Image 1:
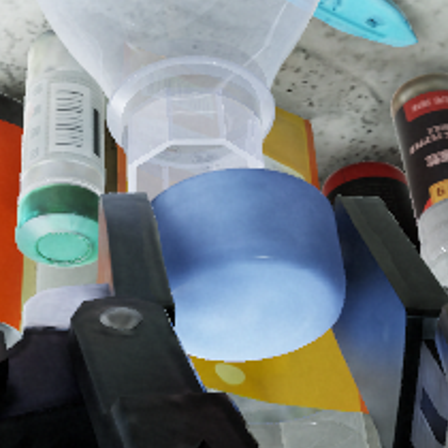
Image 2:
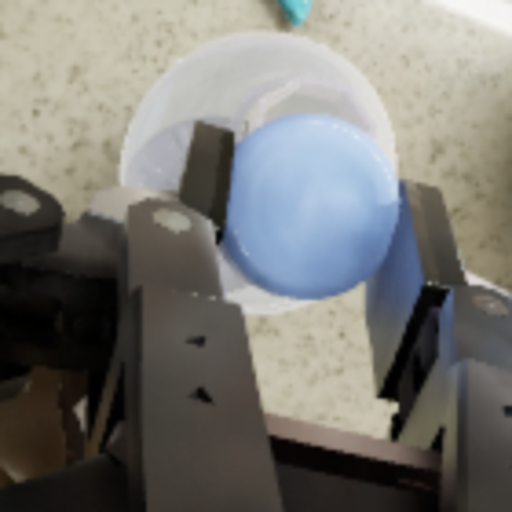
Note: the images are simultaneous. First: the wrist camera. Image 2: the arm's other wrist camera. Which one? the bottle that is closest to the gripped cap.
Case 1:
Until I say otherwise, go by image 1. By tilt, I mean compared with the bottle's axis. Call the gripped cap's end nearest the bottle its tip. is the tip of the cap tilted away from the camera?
yes
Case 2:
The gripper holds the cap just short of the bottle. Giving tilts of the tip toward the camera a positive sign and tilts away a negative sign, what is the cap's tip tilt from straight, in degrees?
-2°
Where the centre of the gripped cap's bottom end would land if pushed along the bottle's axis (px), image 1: (223, 123)
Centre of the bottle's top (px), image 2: (314, 138)
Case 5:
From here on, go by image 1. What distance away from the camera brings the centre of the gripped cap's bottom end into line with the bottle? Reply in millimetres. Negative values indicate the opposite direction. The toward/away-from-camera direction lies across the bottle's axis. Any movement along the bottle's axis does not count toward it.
16.3
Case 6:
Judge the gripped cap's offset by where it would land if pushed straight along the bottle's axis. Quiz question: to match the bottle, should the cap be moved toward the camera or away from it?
Away from it
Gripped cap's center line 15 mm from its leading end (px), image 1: (245, 312)
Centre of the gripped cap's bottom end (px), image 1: (233, 229)
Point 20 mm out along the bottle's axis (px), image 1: (201, 275)
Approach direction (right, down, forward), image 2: [-0.21, 0.21, 0.95]
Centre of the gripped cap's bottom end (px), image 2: (298, 208)
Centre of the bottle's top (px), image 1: (194, 181)
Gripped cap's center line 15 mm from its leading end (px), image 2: (311, 205)
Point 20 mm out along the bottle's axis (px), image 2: (335, 124)
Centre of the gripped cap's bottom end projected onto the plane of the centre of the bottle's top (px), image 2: (278, 214)
